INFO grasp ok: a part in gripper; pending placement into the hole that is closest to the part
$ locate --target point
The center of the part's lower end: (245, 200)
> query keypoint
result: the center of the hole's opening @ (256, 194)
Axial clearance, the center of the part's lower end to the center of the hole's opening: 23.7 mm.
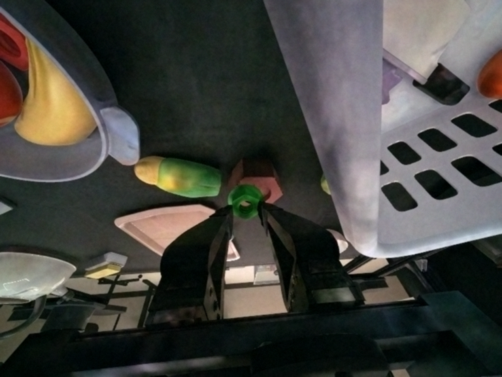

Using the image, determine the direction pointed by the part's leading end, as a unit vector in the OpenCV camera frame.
[-0.07, -0.44, 0.90]

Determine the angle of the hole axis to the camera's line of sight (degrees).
50 degrees

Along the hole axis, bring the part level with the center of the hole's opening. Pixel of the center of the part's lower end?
(244, 182)

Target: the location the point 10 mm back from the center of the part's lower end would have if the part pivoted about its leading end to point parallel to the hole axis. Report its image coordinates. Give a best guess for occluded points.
(246, 208)

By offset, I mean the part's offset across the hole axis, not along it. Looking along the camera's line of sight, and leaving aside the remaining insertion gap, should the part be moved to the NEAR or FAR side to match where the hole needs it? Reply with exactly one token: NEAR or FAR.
FAR

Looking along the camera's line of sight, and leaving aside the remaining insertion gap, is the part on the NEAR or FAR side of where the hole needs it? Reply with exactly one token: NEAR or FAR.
NEAR

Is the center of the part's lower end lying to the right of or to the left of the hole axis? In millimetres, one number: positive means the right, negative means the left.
-11.5

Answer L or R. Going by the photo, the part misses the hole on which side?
L

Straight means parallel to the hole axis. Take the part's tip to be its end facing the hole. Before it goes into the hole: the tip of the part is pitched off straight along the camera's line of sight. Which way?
Away from the lens
